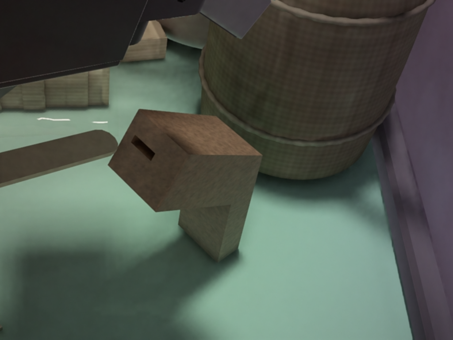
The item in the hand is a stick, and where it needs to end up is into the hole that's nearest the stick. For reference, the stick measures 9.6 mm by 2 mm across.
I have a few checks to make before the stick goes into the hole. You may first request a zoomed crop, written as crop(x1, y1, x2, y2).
crop(30, 60, 200, 230)
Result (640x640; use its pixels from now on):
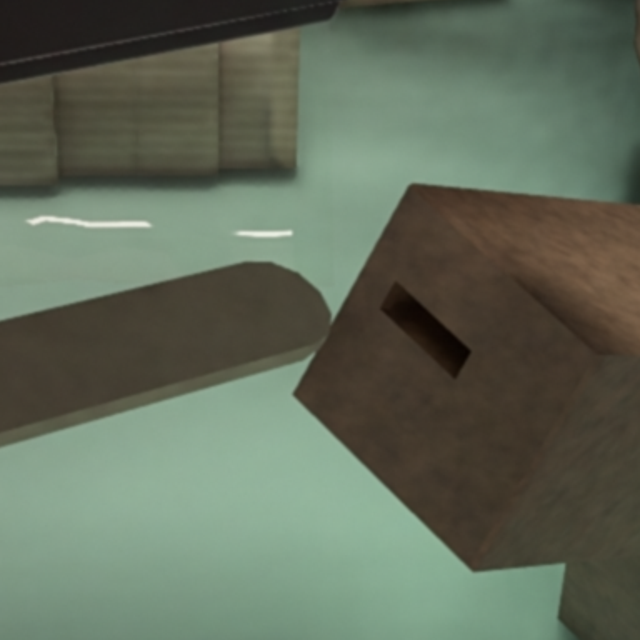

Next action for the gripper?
Swing the stick's rear end 12° up in the image and 5° closer to the camera, pivoting on its leading end. Twist it 11° counterclockwise, as seen from its rear end. Move the stick 2.3 mm down in the image and 0.7 mm closer to the camera. Then guide it straight in.
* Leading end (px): (315, 299)
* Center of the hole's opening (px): (425, 329)
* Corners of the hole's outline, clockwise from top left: (395, 280), (472, 351), (455, 379), (379, 308)
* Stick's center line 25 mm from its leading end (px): (82, 361)
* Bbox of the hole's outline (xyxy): [379, 280, 472, 379]
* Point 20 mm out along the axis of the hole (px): (270, 326)
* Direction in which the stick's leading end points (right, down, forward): [0.59, -0.22, 0.77]

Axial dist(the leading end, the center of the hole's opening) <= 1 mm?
No
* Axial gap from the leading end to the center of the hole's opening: 13.7 mm
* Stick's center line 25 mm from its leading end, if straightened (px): (96, 291)
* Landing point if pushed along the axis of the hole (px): (419, 303)
